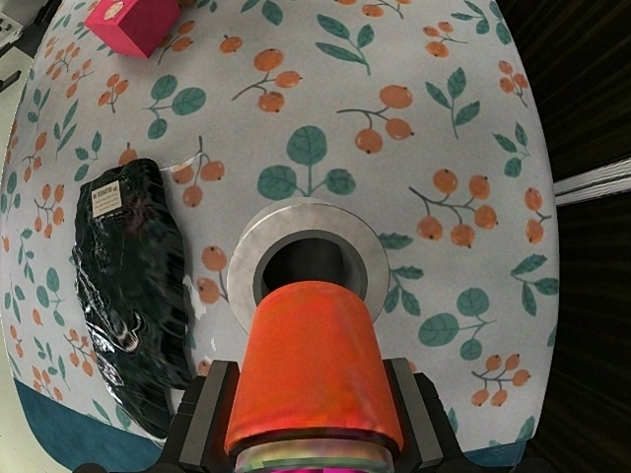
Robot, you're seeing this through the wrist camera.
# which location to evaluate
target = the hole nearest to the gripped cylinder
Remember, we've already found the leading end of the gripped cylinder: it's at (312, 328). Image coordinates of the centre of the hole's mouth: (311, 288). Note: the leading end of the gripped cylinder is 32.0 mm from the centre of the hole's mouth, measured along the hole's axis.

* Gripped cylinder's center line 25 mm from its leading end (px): (313, 383)
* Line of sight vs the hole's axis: 23°
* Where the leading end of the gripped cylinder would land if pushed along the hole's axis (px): (301, 295)
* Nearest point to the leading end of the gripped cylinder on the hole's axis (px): (325, 320)
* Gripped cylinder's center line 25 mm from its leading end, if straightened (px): (325, 369)
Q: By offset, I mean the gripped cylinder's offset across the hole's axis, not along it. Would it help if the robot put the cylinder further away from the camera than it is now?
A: No
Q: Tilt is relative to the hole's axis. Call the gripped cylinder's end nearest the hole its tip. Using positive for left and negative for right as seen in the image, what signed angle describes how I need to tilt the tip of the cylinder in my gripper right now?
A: 12°
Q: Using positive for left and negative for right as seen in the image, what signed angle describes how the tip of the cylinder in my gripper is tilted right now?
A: -12°
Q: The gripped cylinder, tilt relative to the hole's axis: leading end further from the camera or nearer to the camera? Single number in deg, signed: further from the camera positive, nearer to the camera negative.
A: -11
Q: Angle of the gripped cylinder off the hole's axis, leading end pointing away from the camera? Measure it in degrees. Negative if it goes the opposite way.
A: -11
